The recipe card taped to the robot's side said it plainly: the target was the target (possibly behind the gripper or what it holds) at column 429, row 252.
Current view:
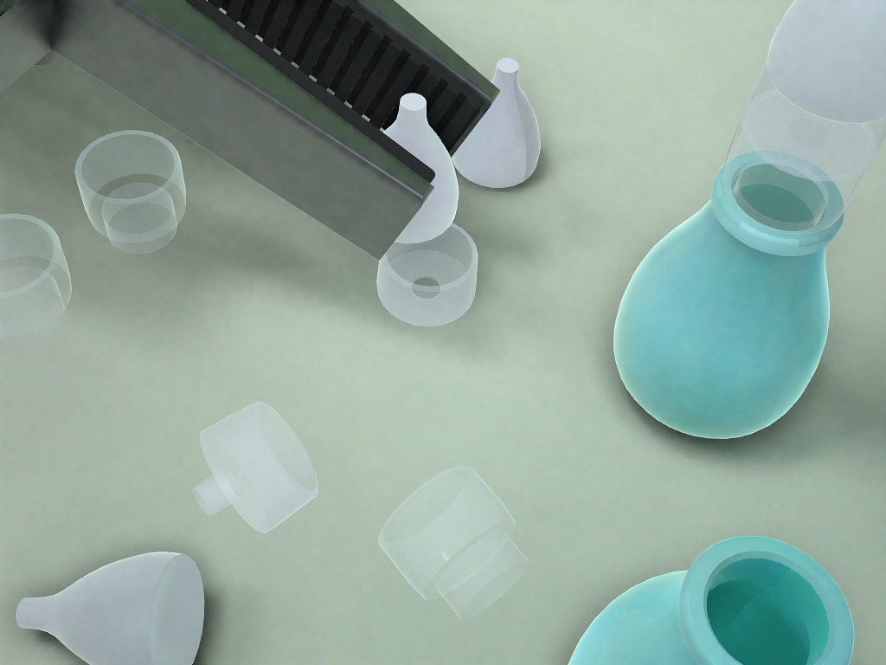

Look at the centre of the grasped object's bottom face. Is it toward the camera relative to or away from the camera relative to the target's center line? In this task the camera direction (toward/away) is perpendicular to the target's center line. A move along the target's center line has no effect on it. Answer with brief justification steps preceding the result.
Lower end at (405, 206), target at (429, 252)
Gap along the axis ≈ 6.9 mm
Pushed straight on, it lands at (404, 230)
Its miss has a component of 20.1 px away from the camera
Scale that way ≈ 3.84 px/mm
Offset = 20.1 / 3.84 = 5.2 mm
=> Away
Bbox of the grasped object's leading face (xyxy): [354, 170, 456, 244]
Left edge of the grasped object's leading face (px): (354, 202)
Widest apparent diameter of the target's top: 98 px
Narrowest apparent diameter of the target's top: 74 px
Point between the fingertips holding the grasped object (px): (426, 165)
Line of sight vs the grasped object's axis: 44°
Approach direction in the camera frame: [-0.07, 0.59, 0.80]
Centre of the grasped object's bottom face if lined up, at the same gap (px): (431, 228)
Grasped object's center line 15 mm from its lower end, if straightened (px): (409, 149)
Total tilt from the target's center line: 1°
